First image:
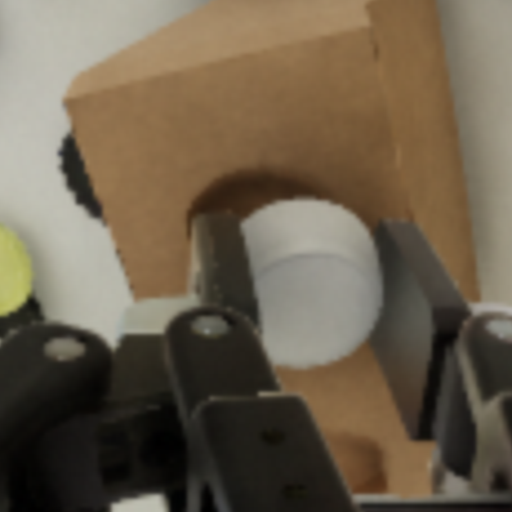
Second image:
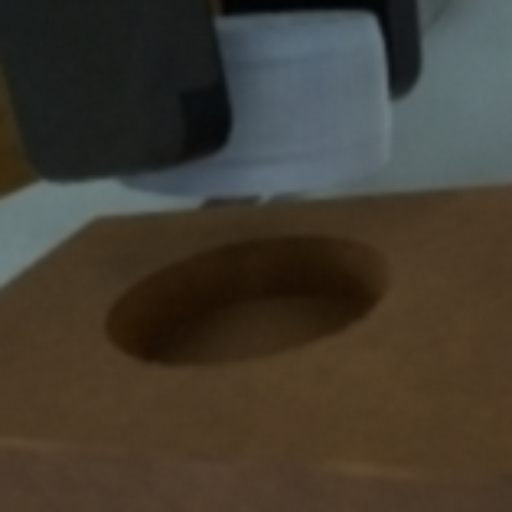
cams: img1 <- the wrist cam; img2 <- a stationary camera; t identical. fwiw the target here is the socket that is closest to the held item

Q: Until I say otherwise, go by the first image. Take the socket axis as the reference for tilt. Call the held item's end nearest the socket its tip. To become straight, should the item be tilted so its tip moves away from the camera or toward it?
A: It should be tilted so its tip moves away from the camera.
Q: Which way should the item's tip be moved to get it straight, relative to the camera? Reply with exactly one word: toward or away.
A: away
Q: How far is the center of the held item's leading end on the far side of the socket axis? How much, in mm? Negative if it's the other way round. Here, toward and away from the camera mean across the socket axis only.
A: -0.9
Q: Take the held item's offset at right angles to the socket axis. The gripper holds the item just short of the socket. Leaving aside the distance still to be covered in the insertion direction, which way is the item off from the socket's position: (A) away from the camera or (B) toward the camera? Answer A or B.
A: B
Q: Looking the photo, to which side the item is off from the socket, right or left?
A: Right
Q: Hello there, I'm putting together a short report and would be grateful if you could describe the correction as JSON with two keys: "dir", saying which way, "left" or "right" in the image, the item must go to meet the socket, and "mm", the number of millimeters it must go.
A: {"dir": "left", "mm": 6.2}
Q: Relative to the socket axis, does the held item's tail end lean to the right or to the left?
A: right
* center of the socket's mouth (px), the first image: [262, 240]
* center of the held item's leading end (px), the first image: [297, 266]
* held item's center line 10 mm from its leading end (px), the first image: [305, 300]
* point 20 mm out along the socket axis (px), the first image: [262, 296]
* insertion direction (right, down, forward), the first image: [0.11, -0.53, 0.84]
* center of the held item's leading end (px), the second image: [248, 161]
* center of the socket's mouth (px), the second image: [245, 291]
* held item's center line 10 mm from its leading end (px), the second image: [243, 56]
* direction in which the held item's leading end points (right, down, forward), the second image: [0.07, 0.88, 0.47]
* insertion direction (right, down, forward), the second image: [0.21, 0.85, 0.49]
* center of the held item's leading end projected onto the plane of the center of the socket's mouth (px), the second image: [268, 266]
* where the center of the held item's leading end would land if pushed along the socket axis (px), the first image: [296, 235]
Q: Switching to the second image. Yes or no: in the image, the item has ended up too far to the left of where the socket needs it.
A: No
